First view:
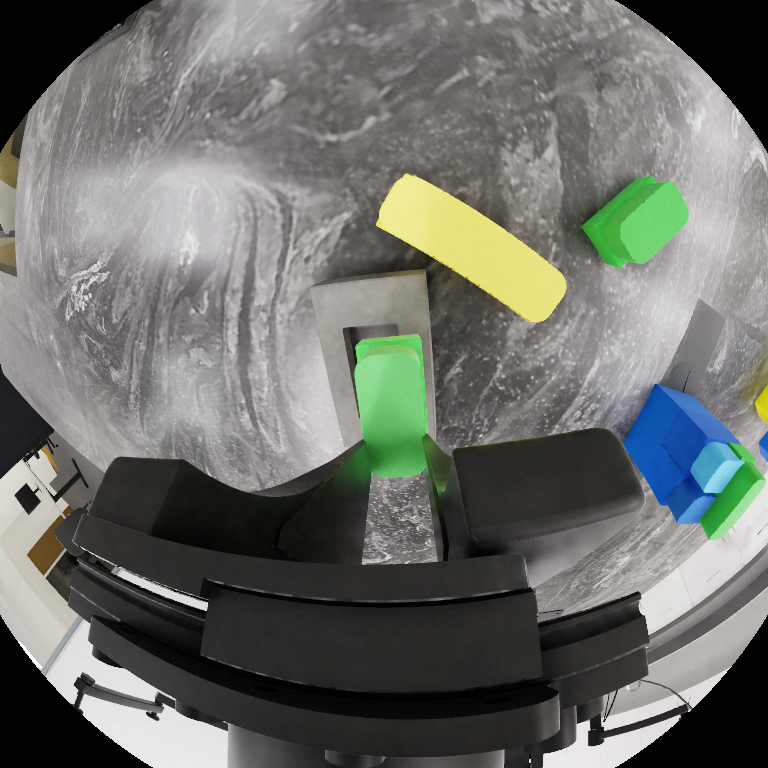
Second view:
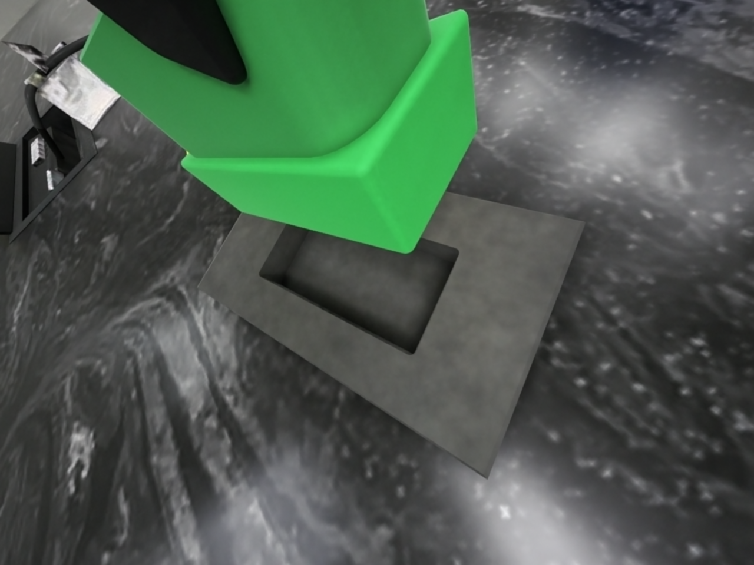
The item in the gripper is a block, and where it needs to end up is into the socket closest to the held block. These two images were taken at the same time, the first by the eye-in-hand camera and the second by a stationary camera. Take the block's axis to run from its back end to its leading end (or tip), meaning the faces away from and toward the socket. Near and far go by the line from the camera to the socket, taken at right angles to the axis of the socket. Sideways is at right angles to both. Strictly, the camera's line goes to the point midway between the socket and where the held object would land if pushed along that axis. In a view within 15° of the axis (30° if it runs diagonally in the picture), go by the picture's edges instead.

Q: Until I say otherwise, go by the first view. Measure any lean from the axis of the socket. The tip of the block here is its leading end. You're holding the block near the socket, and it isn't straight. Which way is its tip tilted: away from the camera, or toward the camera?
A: away
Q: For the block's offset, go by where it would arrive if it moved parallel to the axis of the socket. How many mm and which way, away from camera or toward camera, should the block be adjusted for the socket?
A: 6.3 mm away from the camera.
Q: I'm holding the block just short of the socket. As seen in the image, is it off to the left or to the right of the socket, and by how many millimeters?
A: To the right, 14.1 mm
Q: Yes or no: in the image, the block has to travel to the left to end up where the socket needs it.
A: Yes
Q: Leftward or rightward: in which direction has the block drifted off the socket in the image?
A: Rightward
